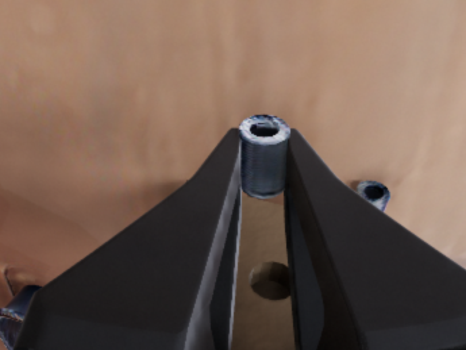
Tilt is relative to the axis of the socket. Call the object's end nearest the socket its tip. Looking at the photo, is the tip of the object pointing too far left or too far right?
It's pointing too far right.
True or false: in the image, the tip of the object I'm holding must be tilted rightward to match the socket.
False
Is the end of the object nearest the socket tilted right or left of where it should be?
right
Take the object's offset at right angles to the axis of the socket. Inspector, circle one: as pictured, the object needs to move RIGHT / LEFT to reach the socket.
Right
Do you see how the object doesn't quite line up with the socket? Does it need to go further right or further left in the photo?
It needs to go further right.
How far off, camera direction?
8.2 mm too far from the camera.
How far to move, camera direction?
8.2 mm toward the camera.
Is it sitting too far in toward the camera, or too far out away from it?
Too far out away from it
